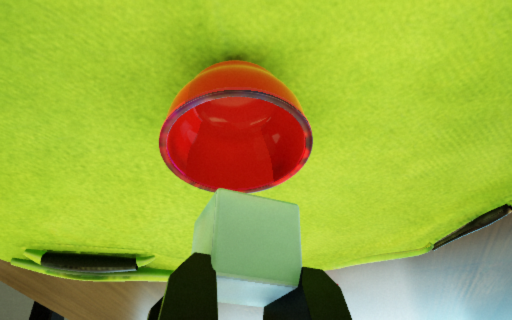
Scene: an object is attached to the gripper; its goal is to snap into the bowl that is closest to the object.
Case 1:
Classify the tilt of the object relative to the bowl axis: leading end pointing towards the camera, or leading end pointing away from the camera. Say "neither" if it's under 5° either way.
towards
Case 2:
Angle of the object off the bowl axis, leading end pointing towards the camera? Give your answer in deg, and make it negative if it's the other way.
7
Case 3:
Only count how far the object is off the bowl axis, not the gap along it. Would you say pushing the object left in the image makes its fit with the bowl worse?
No
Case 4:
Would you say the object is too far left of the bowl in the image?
No
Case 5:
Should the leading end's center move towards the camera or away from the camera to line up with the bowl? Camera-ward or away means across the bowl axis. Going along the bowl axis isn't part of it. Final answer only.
towards
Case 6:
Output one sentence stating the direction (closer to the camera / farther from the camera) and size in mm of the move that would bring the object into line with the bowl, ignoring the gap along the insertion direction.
Move it 7.1 mm closer to the camera.
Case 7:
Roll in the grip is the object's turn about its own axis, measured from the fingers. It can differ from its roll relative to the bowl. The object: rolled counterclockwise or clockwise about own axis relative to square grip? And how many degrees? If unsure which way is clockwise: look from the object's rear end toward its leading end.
1° counterclockwise
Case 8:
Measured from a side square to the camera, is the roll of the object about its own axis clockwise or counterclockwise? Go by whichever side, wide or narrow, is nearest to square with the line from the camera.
clockwise
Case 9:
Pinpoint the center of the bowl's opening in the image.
(236, 150)
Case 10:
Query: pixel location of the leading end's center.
(244, 212)
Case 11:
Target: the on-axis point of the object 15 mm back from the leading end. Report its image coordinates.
(243, 261)
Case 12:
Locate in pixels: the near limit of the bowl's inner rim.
(234, 97)
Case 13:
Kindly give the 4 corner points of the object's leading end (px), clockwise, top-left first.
(217, 185), (300, 203), (266, 233), (194, 220)
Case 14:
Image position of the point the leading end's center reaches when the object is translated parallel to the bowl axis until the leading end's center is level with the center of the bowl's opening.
(242, 164)
